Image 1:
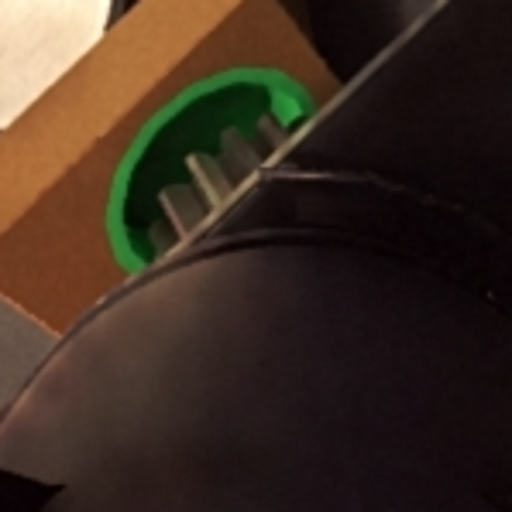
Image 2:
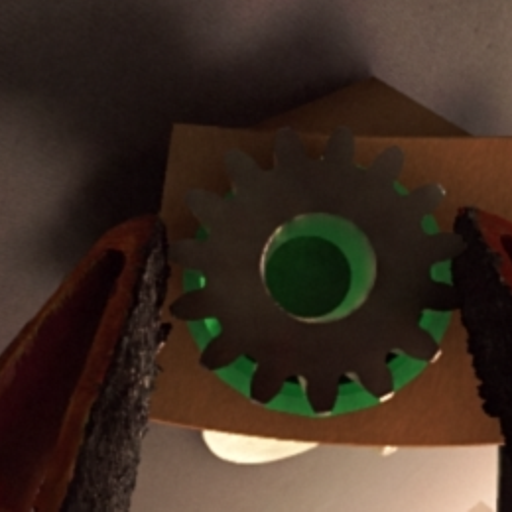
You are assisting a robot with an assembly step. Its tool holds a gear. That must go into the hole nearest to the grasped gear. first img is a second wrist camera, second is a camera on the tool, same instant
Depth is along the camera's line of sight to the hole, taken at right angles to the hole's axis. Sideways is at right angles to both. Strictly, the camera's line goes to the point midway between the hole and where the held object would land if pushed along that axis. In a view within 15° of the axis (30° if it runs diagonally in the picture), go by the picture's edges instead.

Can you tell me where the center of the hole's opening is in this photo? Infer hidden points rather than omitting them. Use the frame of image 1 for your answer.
x=221, y=180
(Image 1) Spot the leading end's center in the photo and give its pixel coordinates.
x=248, y=199
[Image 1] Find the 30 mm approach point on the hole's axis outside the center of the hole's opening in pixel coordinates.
x=306, y=274
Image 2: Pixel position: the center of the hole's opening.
x=316, y=287
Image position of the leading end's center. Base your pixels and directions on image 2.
x=308, y=277
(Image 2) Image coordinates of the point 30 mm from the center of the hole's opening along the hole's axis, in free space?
x=303, y=287
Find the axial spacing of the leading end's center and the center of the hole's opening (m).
0.007
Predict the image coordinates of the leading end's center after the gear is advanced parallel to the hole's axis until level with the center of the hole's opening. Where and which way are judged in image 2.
x=310, y=277
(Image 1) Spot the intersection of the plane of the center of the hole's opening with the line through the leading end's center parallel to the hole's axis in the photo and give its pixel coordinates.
x=230, y=180
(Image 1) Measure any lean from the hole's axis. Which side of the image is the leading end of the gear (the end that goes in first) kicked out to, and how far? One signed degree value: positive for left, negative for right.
-7°
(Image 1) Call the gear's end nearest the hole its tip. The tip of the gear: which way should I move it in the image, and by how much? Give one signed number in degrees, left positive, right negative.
7°
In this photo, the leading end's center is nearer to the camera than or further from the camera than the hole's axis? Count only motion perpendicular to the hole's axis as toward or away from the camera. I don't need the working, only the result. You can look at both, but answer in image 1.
Further
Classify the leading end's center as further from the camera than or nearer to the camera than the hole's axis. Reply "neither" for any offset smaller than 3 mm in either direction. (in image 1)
neither
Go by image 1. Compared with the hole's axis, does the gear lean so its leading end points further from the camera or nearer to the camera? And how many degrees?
3 deg nearer
